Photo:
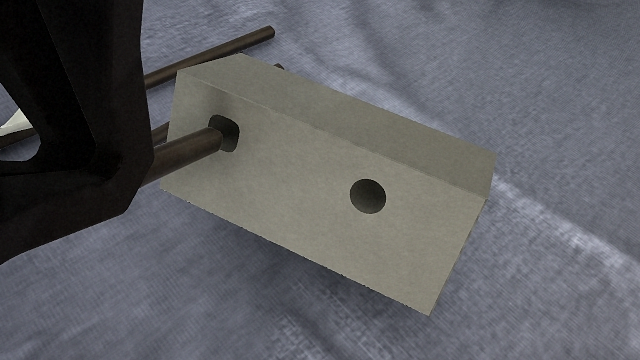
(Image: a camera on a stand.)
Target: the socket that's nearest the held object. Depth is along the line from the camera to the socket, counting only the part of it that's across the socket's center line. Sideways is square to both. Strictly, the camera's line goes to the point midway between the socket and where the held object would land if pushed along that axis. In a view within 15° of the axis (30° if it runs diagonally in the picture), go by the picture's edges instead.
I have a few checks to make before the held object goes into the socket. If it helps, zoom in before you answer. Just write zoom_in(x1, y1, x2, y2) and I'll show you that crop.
zoom_in(120, 80, 250, 210)
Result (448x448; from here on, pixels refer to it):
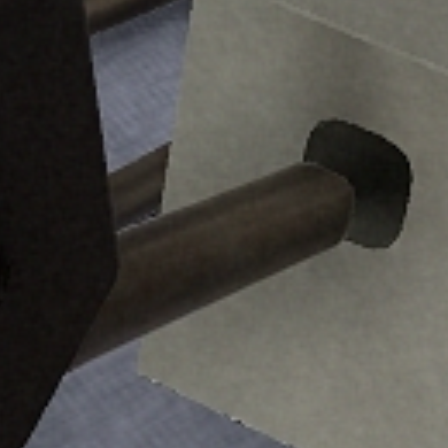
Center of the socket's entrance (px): (354, 184)

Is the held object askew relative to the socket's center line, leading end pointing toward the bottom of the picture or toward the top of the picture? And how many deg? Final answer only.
2 degrees down

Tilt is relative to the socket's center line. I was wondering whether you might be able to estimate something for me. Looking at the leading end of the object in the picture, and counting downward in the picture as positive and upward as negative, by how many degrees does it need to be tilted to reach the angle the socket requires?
-2°
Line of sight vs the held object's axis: 34 degrees

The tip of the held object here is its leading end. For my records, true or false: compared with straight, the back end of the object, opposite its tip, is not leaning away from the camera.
True
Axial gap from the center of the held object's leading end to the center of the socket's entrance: 1 mm
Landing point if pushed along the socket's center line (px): (331, 197)

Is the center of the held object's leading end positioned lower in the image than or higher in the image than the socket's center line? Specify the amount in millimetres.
0 mm

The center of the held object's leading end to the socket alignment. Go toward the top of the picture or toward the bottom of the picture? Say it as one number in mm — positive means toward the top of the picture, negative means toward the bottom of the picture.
0
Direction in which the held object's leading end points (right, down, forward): [0.33, -0.29, 0.90]
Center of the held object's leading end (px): (322, 202)

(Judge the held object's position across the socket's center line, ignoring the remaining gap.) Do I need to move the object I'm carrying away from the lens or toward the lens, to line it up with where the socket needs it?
I need to move it toward the lens.

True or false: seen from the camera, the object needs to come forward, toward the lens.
True
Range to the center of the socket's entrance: 14.8 cm
